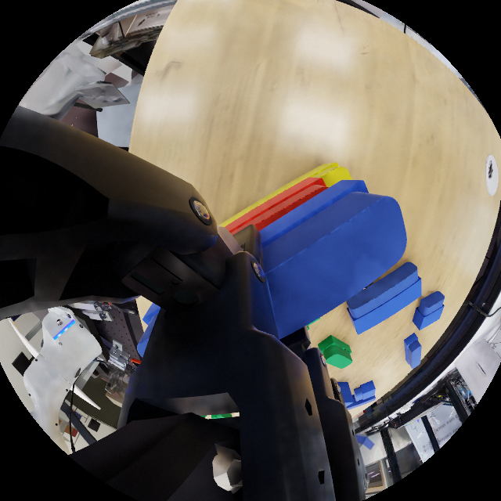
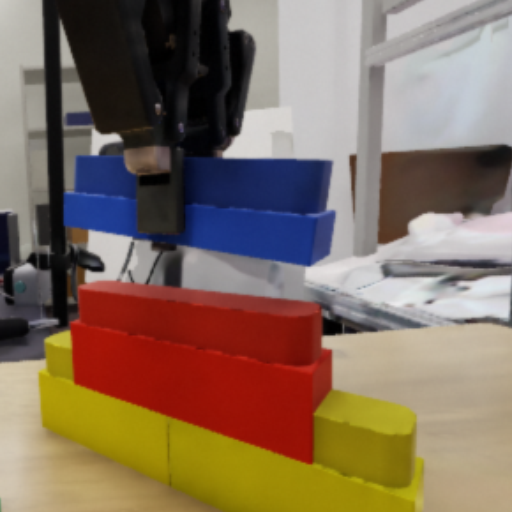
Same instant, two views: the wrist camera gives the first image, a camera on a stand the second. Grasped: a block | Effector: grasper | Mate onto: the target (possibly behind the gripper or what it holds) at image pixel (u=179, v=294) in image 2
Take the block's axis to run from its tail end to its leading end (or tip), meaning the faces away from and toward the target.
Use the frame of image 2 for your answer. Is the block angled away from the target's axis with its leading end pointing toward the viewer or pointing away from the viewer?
away

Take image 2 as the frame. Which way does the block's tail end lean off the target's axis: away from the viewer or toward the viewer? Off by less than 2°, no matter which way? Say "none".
toward

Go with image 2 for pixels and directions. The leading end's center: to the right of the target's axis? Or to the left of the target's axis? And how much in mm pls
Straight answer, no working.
left, 0.5 mm

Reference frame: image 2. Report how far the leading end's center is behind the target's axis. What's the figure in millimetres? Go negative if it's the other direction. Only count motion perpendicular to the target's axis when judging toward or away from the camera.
0.6
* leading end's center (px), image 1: [255, 267]
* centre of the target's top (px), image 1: [258, 247]
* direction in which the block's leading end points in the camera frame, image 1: [-0.06, -0.33, 0.94]
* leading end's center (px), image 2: [176, 238]
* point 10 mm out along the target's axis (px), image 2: [179, 274]
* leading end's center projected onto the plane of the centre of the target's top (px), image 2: [178, 294]
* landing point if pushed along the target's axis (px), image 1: [257, 247]
